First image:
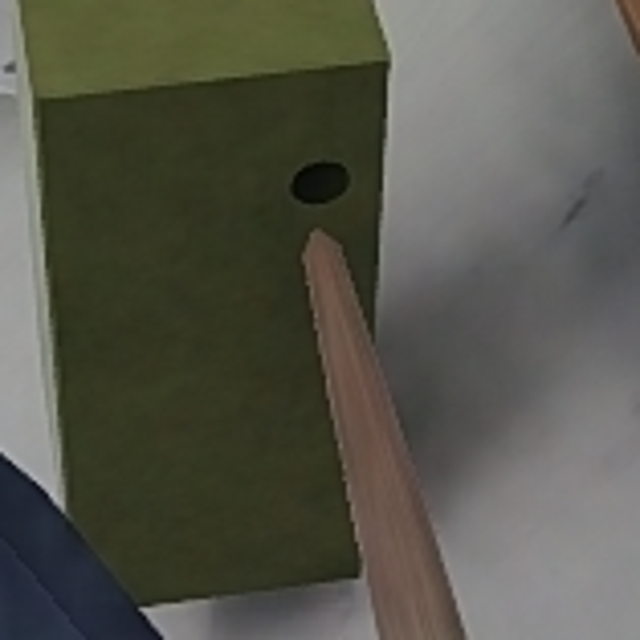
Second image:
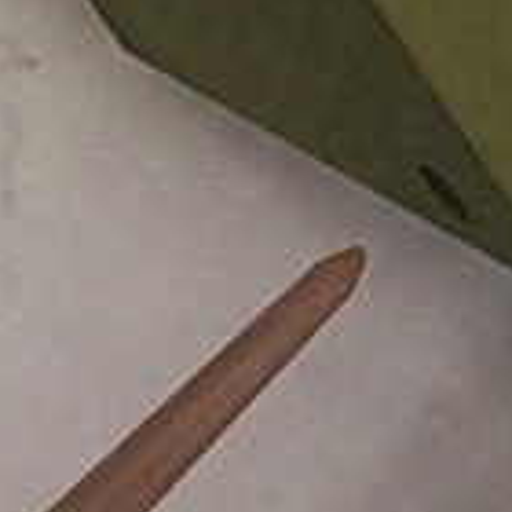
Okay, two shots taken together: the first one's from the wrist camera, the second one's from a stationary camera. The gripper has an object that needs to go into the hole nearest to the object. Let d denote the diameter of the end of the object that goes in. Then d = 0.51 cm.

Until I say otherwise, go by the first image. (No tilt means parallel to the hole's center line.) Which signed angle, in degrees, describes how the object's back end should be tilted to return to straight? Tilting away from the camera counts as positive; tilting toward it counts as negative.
+12°

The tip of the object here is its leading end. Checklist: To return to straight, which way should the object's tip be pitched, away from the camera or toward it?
The tip should be pitched 12° toward the camera.

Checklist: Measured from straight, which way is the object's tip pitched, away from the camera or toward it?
The tip is pitched 12° away from the camera.

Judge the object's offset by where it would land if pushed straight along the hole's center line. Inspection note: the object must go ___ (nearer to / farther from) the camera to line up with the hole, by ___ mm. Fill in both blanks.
Farther from, 1.8 mm

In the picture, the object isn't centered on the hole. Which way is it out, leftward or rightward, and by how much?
Leftward, 1.6 mm

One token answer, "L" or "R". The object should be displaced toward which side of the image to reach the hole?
R

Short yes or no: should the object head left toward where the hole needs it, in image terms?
No
